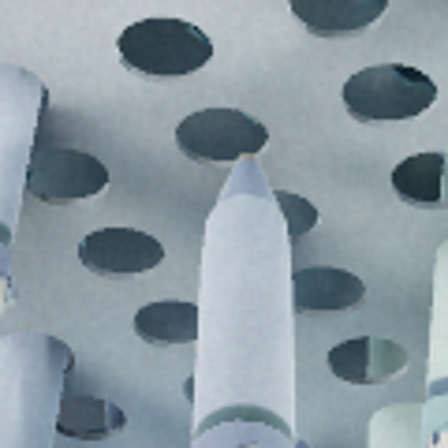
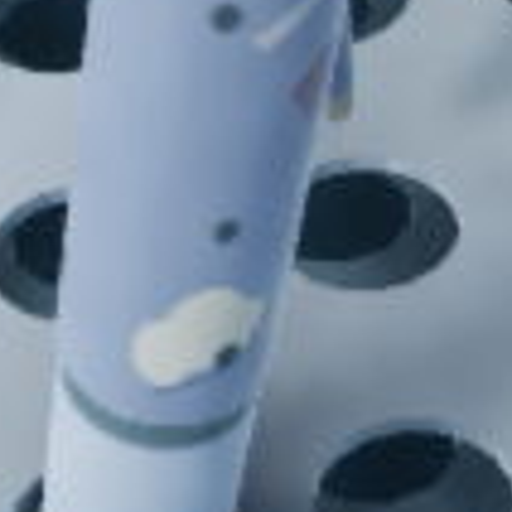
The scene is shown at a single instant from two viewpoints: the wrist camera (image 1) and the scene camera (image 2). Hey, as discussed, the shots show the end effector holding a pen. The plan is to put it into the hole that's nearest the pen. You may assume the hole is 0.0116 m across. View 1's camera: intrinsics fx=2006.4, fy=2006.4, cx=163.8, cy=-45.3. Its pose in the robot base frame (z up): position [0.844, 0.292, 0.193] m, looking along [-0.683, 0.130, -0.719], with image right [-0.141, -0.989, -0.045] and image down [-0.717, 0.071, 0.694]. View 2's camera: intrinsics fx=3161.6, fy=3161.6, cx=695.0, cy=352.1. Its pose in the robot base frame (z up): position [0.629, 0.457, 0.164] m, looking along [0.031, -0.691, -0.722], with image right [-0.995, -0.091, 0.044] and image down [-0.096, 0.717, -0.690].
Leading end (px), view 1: [247, 160]
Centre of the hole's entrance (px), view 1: [222, 137]
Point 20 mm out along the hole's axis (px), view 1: [217, 266]
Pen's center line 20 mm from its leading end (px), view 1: [245, 261]
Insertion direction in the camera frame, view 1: [0.05, -0.69, 0.72]
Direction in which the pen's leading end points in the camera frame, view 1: [0.05, -0.48, 0.88]
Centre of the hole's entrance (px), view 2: [365, 223]
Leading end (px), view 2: [336, 111]
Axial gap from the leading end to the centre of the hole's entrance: 5.8 mm
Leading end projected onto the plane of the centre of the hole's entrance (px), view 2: [339, 181]
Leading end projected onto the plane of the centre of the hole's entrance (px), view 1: [248, 124]
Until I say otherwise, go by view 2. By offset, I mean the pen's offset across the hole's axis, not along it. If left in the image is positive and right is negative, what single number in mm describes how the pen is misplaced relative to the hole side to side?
+1.4 mm
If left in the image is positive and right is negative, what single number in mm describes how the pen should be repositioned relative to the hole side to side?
-1.4 mm
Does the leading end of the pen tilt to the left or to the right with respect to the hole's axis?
Right
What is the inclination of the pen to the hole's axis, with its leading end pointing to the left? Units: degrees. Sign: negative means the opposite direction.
-15
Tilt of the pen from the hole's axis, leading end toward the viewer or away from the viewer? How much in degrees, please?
5° toward
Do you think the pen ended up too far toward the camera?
No
